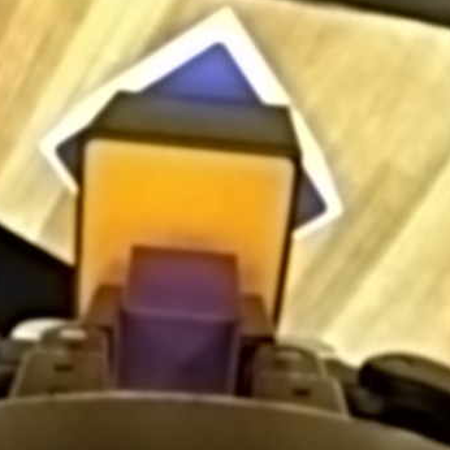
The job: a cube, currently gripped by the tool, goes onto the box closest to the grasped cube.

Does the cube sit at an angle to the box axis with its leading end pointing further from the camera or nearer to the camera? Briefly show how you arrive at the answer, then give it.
If it were straight, the cube would be seen about 27° from end-on
It's seen about 37° from end-on
Its tail end leans 37 - 27 = 10° further from the camera, so its leading end points nearer to the camera
=> nearer
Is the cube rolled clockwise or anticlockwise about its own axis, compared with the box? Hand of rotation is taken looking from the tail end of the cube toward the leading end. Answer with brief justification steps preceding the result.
Across its leading end, its midline runs from (127, 285) to (231, 294)
Matched to the box, that would run from (127, 286) to (231, 293)
So it's rolled about 2° clockwise
=> clockwise
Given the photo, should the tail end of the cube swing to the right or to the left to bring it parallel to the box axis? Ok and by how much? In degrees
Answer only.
5° left
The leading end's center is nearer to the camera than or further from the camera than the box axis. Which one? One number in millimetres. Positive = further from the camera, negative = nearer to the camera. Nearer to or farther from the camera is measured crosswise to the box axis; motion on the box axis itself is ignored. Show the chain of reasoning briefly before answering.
Leading end at (179, 290), box at (181, 246)
Gap along the axis ≈ 5.9 mm
Pushed straight on, it lands at (181, 279)
Its miss has a component of 32.8 px further from the camera
Scale that way ≈ 3.68 px/mm
Offset = 32.8 / 3.68 = 8.9 mm
=> 8.9
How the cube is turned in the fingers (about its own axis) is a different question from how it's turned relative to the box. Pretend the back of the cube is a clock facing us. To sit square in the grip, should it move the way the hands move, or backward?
It should move backward, 2°.
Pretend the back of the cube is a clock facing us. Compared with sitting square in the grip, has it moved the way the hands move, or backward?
It has moved the way the hands move, 2°.
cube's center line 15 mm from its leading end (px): (177, 329)
